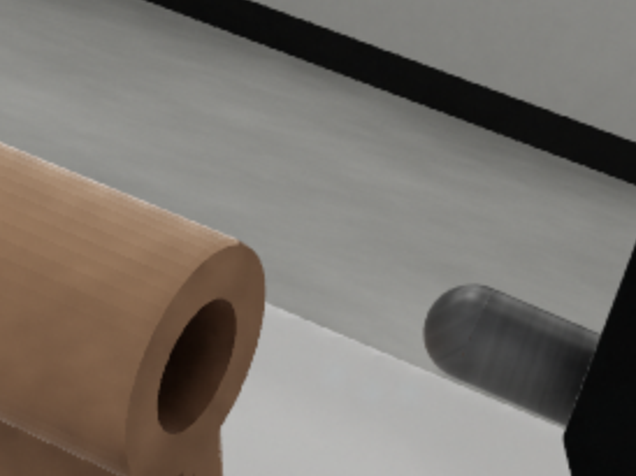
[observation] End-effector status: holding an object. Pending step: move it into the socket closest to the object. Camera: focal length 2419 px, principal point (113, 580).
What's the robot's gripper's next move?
Swing the object's tail end 14° closer to the camera, pivoting on its leading end. Shift the object 10.2 mm down in the image. Then push it straight in.

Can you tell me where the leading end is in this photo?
(427, 313)

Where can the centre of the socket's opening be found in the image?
(197, 366)

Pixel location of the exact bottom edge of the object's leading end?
(411, 350)

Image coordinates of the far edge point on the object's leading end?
(430, 315)

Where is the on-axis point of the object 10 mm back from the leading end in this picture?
(555, 368)

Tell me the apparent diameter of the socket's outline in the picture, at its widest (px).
145

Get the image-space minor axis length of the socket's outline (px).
58

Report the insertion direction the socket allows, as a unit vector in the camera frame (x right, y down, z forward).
[-0.83, -0.40, 0.40]

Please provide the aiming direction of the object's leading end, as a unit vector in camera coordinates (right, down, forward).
[-0.90, -0.41, 0.17]

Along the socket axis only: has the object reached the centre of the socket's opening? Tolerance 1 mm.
no

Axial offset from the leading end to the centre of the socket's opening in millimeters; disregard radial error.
14.9 mm

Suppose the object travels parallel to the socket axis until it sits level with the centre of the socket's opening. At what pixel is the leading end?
(253, 242)

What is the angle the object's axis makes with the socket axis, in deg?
14
